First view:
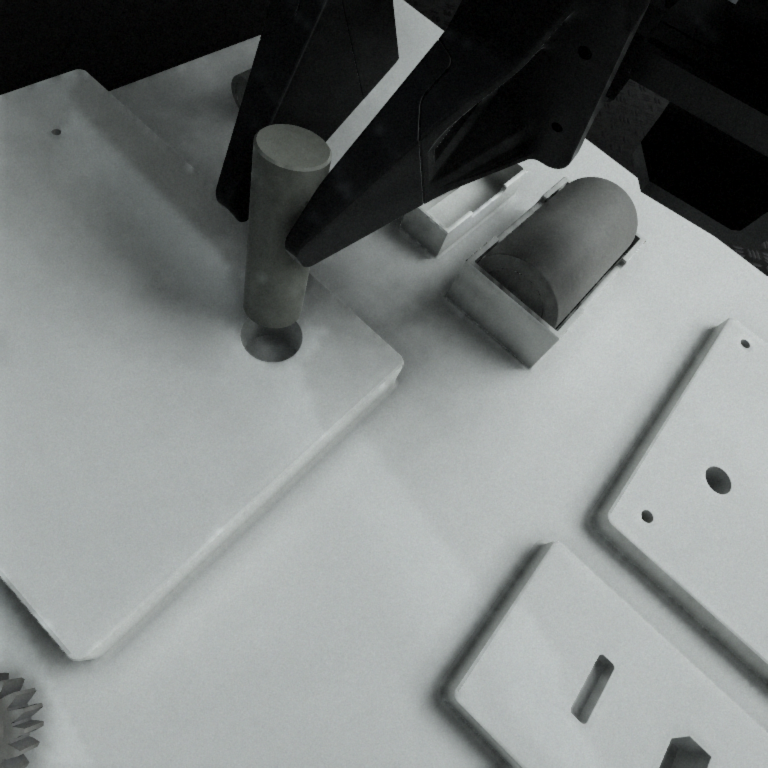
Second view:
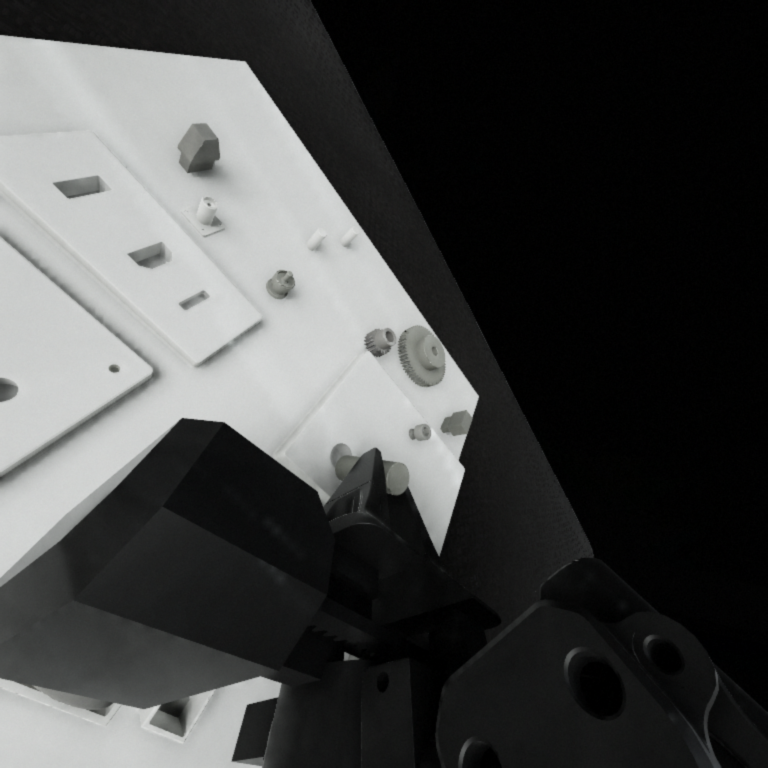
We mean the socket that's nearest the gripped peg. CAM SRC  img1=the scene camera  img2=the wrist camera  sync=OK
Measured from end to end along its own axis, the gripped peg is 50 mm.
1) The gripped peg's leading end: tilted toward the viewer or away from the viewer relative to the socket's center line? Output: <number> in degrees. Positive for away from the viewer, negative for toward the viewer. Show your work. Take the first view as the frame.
If it were straight, the gripped peg would be seen about 34° from end-on
It's seen about 43° from end-on
Its rear end leans 43 - 34 = 9° away from the viewer, so its leading end points toward the viewer
Final answer: -9

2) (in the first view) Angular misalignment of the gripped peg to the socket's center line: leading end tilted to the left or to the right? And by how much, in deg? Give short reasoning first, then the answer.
Leading end at [272, 307]
30 mm back along its center line: [283, 221]
If it were straight, that would be at [276, 234]
The difference has a component of 6.7 px to the right
At about 4.38 px/mm, that's 6.7 / 4.38 = 1.5 mm
Its rear end leans asin(1.5 / 30) = 3° that way, so its leading end points to the left
Final answer: 3° left

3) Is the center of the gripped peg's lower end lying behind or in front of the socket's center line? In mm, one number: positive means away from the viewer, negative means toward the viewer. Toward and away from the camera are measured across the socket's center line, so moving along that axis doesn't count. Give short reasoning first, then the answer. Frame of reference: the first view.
The first view: leading end at [272, 307], socket at [271, 335]
The second view: leading end at [345, 468], socket at [341, 456]
Let g be the gap along the axis, d the offset away from the first view's camera, and s the offset to the right in the first view
s ≈ -0.2 mm
In the first view it looks 7.9 mm out along the axis: 0.52 g + 0.86 d = 7.9
In the second view it looks 7.5 mm across the axis (down is positive): 1.0 d - 0.01 s = 7.5
Solving: g = 2.8 mm, d = 7.5 mm
Final answer: 7.5
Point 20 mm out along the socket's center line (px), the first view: [274, 293]
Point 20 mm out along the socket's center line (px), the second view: [360, 454]
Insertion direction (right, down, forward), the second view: [-0.67, 0.25, 0.70]
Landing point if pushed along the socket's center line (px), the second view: [343, 468]
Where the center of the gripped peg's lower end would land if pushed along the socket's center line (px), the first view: [272, 313]
